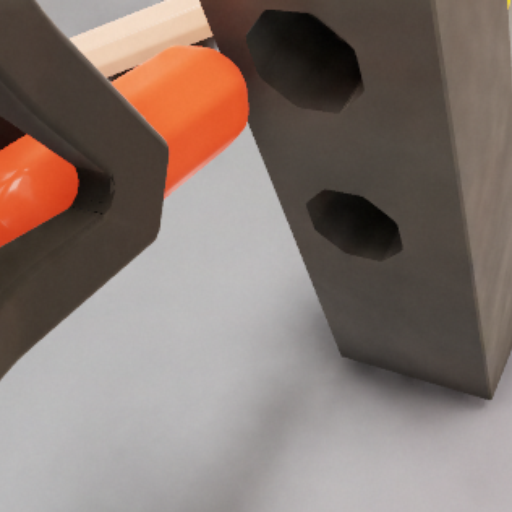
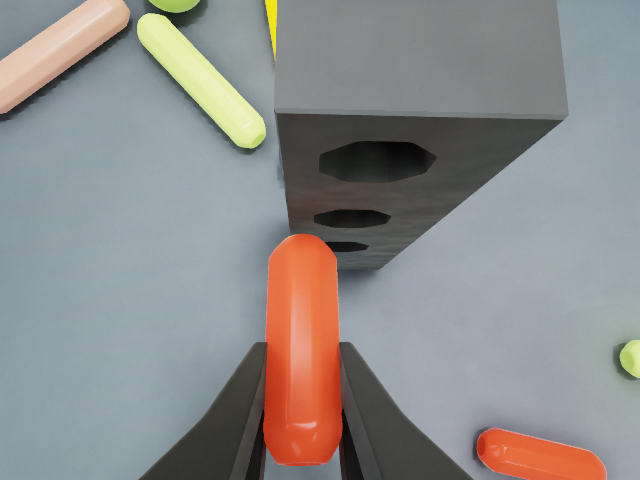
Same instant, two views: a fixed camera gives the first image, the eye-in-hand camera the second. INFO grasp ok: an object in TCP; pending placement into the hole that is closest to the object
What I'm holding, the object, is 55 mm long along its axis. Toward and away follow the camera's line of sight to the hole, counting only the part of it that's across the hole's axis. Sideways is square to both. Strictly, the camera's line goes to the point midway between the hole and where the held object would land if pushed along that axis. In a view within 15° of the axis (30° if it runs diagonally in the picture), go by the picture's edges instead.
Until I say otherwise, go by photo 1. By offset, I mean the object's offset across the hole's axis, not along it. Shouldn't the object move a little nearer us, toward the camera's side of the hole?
Yes

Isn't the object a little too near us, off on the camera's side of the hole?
No

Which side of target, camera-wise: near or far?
Far.

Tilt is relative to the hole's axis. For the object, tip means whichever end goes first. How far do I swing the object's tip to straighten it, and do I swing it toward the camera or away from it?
15°, toward the camera

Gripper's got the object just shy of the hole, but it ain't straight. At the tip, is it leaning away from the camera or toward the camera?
Away

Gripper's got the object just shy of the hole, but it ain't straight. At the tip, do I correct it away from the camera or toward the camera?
Toward

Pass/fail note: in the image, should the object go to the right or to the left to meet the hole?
To the right

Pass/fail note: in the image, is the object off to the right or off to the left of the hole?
Off to the left

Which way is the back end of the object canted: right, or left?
It's canted left.
